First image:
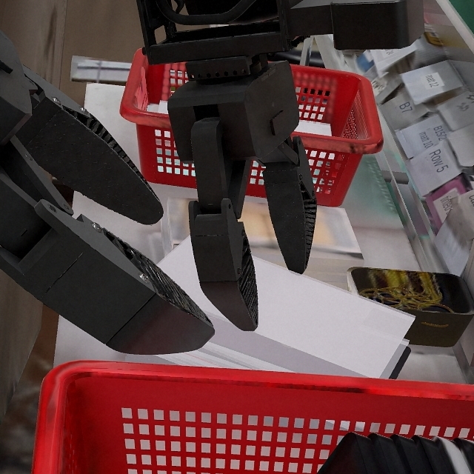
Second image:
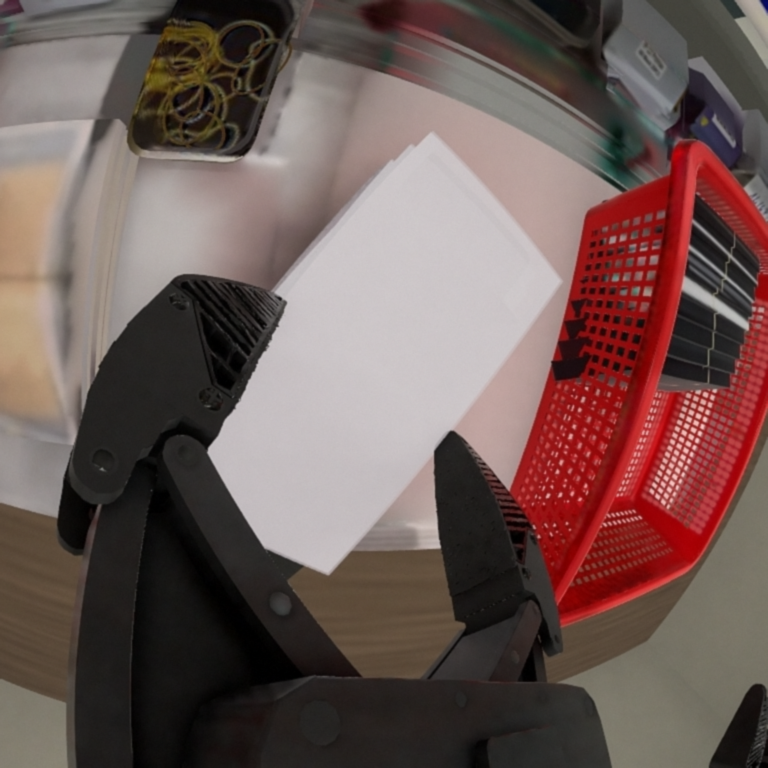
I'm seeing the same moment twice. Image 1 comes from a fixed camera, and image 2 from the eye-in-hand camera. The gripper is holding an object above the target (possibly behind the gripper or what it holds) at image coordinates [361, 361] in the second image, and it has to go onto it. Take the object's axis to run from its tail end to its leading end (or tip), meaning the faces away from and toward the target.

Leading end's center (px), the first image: [277, 302]
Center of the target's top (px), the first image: [272, 329]
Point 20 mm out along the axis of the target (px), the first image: [277, 305]
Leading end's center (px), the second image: [372, 375]
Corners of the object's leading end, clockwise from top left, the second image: [430, 132], [560, 281], [327, 572], [156, 487]
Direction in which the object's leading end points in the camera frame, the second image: [-0.31, -0.28, 0.91]
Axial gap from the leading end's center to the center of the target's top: 21.5 mm
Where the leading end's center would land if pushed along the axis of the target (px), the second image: [359, 361]
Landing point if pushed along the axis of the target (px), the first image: [272, 328]

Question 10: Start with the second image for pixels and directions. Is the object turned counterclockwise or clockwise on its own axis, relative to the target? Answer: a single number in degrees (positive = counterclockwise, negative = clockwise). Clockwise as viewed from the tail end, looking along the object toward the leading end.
-1

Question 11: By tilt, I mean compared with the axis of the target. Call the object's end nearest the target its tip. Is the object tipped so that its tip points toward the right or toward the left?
Its tip points toward the left.

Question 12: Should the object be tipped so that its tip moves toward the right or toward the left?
Its tip should move toward the right.

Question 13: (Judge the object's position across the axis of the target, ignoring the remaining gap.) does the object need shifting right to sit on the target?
yes

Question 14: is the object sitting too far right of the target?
no

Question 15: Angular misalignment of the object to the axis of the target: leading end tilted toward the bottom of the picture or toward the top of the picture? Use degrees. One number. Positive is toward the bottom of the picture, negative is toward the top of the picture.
1
